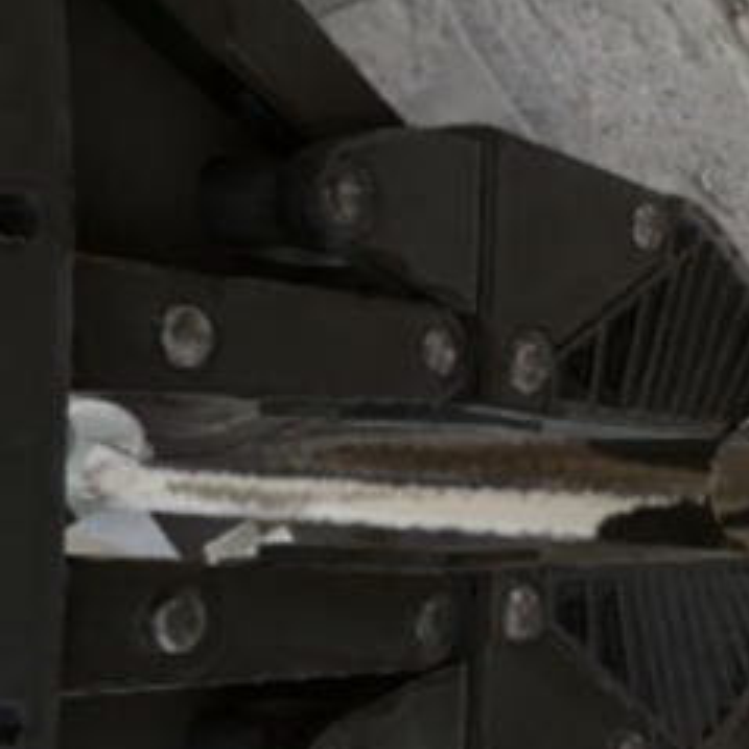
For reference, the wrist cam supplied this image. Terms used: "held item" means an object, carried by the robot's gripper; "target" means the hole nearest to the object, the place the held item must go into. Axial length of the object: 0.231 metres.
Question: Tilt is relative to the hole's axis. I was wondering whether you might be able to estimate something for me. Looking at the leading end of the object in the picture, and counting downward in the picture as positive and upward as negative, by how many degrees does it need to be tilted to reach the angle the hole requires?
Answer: -3.1°
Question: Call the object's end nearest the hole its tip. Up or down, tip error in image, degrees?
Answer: Down 3.1°
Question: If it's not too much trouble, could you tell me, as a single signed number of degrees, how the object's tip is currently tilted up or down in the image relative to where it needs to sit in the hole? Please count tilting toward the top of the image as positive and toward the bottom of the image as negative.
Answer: -3.1°
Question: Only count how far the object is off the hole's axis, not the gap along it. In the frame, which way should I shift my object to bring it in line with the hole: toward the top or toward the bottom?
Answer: top
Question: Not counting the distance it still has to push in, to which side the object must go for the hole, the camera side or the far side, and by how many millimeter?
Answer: To the camera side, 6.1 mm.
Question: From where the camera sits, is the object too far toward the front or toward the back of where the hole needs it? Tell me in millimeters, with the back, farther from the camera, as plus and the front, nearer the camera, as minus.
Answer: +6.1 mm
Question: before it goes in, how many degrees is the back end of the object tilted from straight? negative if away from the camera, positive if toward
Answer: +9.1°
